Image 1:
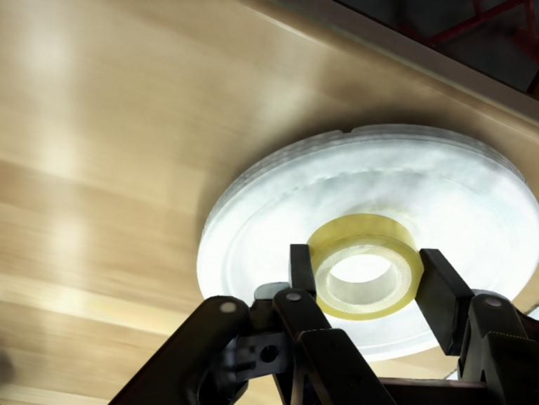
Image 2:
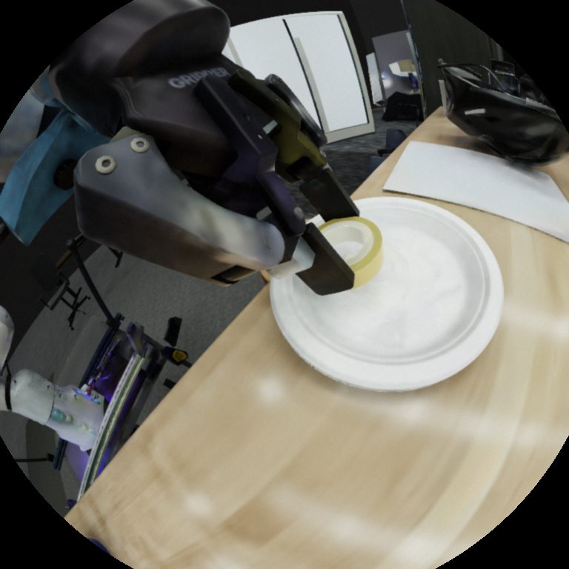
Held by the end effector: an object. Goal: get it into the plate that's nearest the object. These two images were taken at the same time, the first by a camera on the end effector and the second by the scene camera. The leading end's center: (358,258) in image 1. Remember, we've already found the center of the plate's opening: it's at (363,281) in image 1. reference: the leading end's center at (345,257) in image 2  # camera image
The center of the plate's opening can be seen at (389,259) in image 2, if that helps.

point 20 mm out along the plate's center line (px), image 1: (372,319)
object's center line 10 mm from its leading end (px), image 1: (361,276)
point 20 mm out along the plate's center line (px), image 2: (389,233)
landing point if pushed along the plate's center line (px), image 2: (347,267)
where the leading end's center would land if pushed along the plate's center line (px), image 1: (355,243)
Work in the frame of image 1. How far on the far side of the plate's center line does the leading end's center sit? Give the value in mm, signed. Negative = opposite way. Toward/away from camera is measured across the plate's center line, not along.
-27.0
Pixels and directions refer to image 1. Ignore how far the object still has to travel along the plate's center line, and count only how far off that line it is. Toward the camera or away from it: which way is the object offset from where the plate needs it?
Toward
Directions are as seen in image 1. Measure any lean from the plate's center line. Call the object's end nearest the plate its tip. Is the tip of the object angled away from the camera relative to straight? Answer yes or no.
yes
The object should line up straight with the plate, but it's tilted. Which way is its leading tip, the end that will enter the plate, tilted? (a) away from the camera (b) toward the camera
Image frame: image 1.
a
